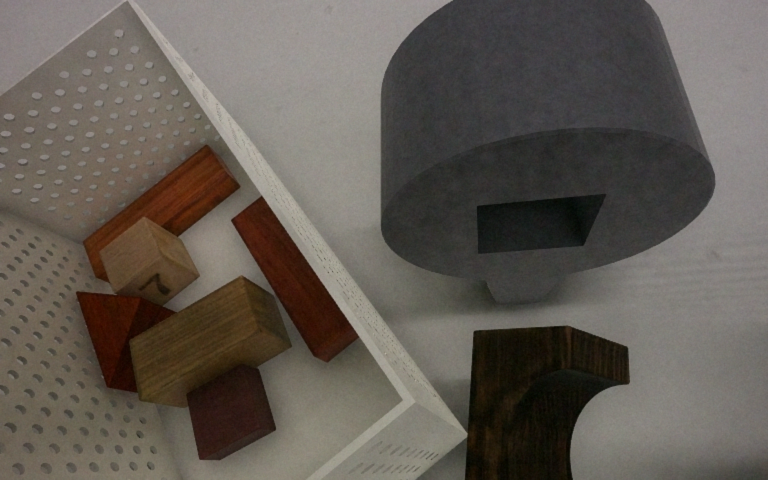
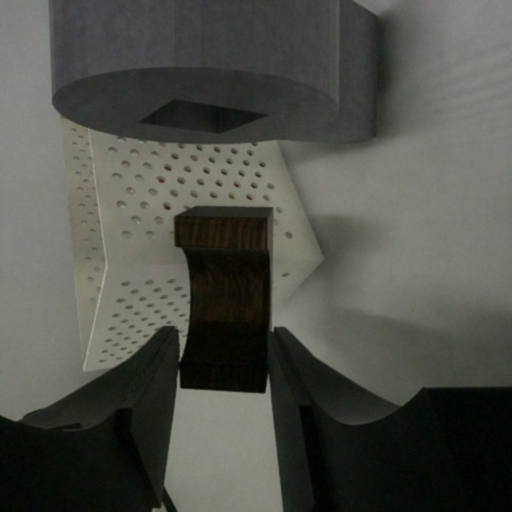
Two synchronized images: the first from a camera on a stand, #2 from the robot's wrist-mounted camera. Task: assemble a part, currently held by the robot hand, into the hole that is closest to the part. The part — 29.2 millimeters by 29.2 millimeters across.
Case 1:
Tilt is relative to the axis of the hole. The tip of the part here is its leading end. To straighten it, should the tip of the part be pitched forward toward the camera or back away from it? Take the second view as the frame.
The tip should be pitched back away from the camera.
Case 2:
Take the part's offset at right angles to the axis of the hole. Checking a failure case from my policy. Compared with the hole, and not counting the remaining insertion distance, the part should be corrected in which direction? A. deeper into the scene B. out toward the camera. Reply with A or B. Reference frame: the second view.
B
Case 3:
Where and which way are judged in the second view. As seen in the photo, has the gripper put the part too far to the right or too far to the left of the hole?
It has put it too far to the right.
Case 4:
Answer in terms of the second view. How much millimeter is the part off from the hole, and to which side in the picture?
8.3 mm to the right
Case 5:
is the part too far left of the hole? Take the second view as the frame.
no
